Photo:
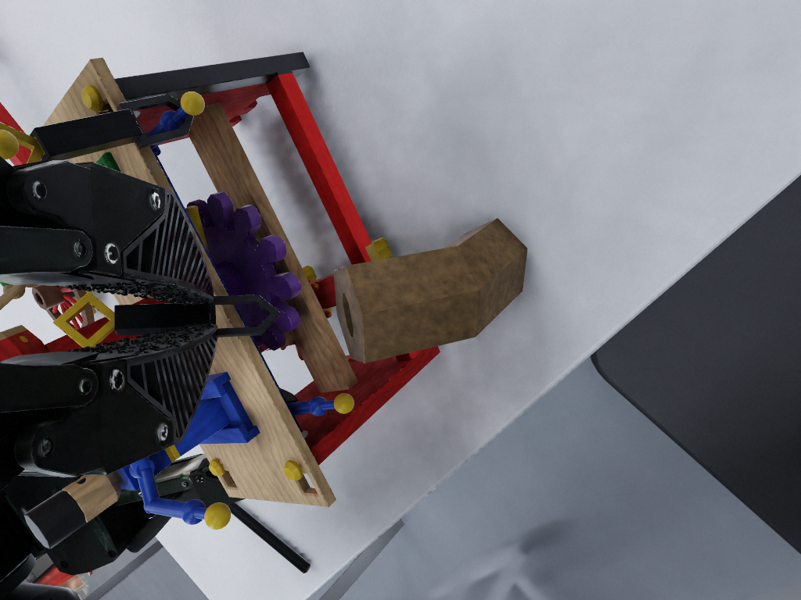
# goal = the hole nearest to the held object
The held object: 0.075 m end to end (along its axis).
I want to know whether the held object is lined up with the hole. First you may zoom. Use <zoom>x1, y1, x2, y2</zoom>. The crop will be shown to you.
<zoom>60, 130, 400, 470</zoom>
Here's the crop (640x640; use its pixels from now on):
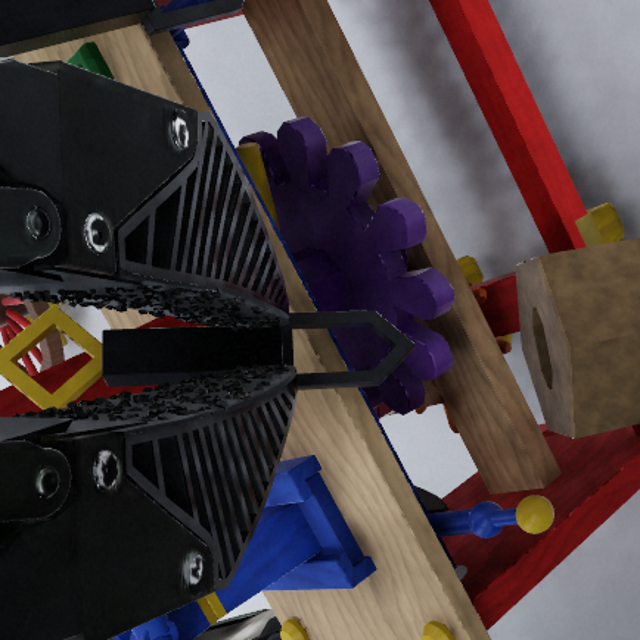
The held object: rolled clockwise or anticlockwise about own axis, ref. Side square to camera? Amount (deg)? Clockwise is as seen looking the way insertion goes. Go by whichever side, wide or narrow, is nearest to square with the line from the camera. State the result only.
17° anticlockwise
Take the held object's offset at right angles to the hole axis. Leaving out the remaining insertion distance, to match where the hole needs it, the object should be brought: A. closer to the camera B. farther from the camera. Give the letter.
B
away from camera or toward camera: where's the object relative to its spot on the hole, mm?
toward camera, 2.7 mm
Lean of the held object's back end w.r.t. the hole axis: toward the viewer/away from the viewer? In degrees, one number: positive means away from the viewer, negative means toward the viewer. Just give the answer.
-2
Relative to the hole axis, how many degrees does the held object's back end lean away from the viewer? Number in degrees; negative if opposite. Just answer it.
-2
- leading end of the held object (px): (414, 346)
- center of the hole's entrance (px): (542, 348)
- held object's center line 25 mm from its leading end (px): (283, 351)
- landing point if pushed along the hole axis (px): (539, 321)
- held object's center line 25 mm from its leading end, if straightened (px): (286, 371)
